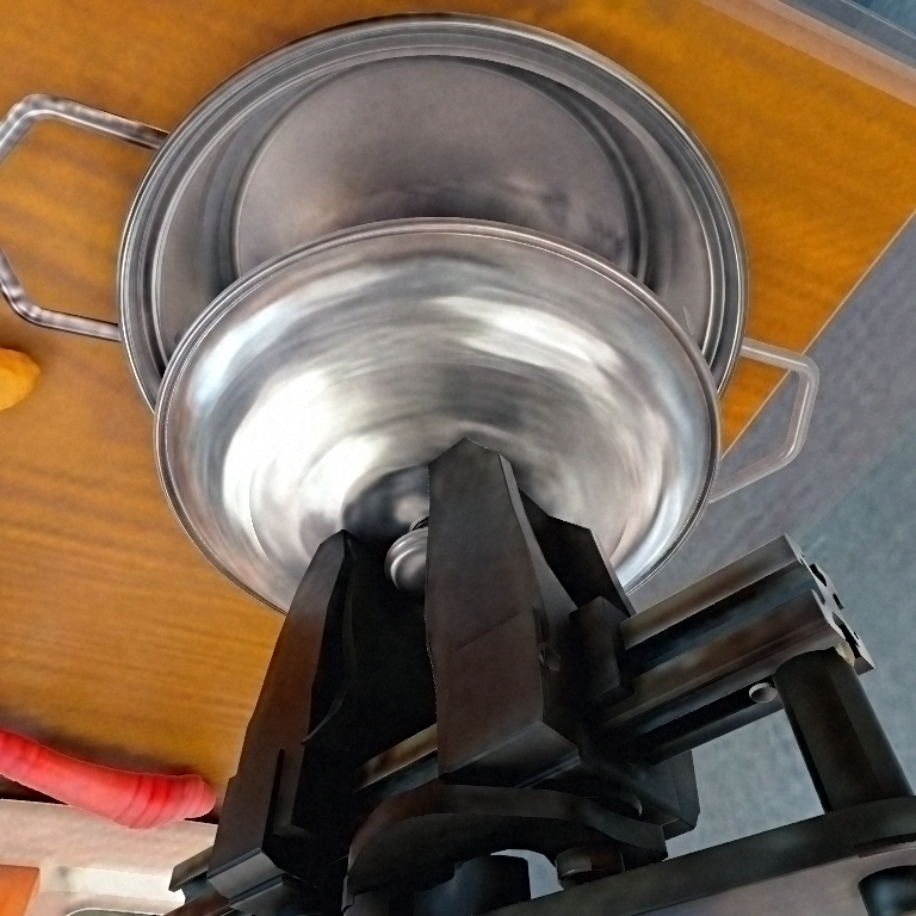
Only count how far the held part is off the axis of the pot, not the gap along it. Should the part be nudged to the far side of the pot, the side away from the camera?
No

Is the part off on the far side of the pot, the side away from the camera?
Yes

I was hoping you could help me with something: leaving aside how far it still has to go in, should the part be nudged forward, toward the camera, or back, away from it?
forward
